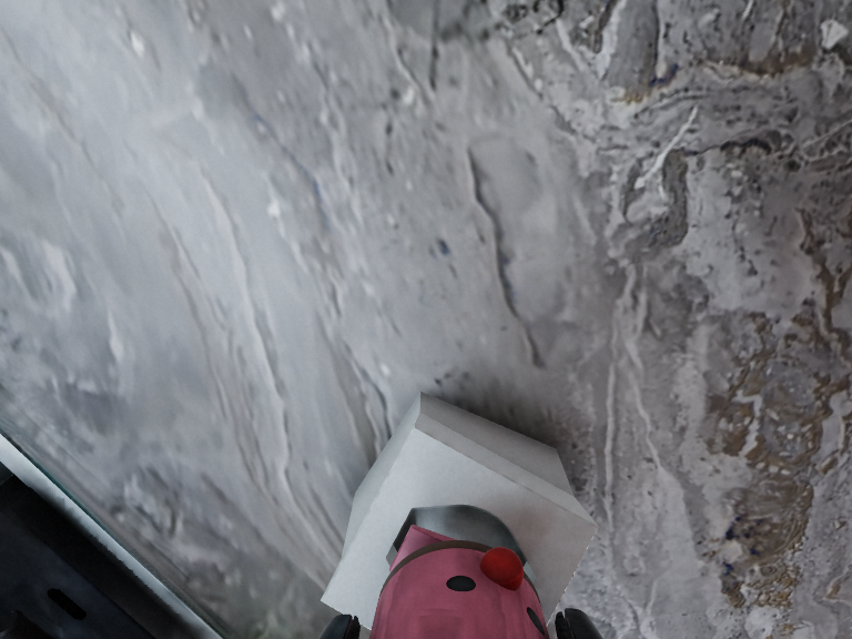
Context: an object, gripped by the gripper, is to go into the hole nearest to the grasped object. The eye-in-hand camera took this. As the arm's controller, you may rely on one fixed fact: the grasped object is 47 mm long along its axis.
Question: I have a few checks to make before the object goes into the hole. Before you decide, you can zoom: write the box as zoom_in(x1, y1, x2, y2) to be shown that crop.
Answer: zoom_in(360, 399, 600, 639)
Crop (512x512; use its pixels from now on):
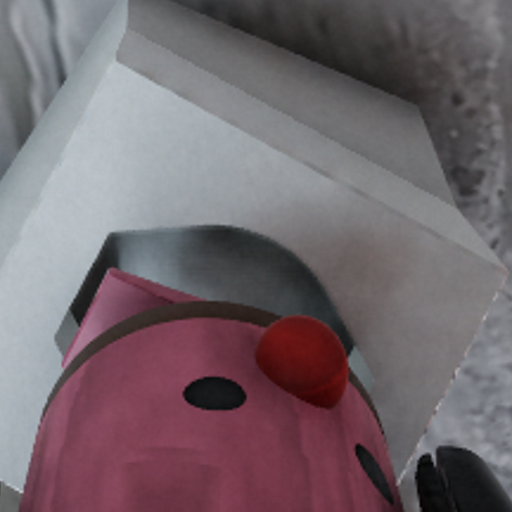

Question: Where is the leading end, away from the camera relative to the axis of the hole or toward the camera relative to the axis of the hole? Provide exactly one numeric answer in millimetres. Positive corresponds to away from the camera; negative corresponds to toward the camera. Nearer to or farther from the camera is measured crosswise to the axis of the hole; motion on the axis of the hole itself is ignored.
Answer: 0.3

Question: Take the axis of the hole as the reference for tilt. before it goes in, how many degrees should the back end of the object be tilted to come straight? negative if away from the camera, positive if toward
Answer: +7.8°

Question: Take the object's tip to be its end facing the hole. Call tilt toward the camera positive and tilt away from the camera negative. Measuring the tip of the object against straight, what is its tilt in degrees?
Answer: +7.8°
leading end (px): (208, 368)
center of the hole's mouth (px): (212, 359)
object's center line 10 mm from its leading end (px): (209, 427)
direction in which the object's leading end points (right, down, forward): [0.06, -0.09, 0.99]
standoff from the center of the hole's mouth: 1.6 mm
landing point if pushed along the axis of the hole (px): (208, 362)
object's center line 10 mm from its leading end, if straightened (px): (210, 413)
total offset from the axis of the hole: 0.5 mm
